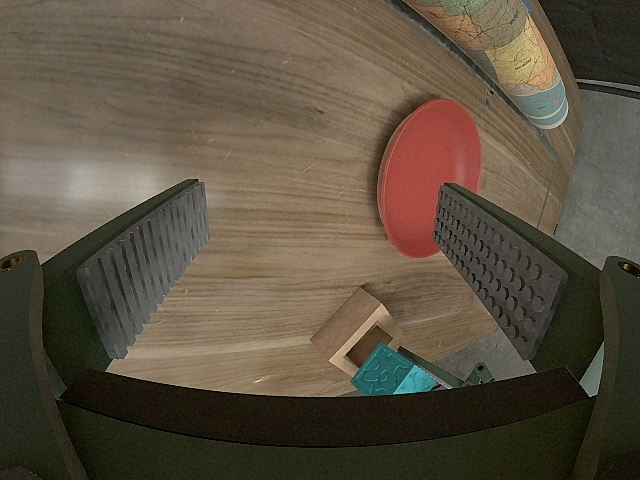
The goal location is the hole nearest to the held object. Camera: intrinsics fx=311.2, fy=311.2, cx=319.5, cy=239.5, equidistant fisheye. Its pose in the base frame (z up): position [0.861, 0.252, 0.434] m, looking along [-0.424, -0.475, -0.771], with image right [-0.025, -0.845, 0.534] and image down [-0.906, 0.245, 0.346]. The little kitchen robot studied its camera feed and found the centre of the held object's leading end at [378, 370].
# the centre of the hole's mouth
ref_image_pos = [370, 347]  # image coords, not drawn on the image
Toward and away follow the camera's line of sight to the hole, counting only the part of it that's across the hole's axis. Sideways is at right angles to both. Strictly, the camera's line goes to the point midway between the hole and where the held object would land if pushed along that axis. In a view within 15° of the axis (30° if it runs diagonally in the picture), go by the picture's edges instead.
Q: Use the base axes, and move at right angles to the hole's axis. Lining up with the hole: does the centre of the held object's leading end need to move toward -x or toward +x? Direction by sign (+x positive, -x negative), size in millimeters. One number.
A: +5.5
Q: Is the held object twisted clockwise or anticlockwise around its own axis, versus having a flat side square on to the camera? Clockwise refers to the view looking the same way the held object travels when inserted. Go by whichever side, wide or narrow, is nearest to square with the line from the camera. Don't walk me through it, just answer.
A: Anticlockwise
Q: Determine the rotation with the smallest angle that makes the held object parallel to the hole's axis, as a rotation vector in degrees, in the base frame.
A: [4, -12, 0]
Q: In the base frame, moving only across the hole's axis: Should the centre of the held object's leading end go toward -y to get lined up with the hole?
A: Yes
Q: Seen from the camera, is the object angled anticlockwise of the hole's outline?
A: Yes
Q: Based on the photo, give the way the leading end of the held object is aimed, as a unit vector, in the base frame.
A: [-0.20, -0.07, -0.98]
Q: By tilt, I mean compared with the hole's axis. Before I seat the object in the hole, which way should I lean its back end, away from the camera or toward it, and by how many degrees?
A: Away from the camera, by 12 degrees.
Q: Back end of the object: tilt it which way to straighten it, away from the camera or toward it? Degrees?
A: Away from the camera, 12°
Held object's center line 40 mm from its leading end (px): [403, 389]
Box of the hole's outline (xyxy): [342, 319, 393, 371]
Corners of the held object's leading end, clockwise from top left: [380, 341], [404, 359], [376, 395], [349, 381]
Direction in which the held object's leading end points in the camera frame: [-0.46, -0.17, 0.87]
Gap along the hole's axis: 28.0 mm
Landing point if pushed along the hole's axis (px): [361, 355]
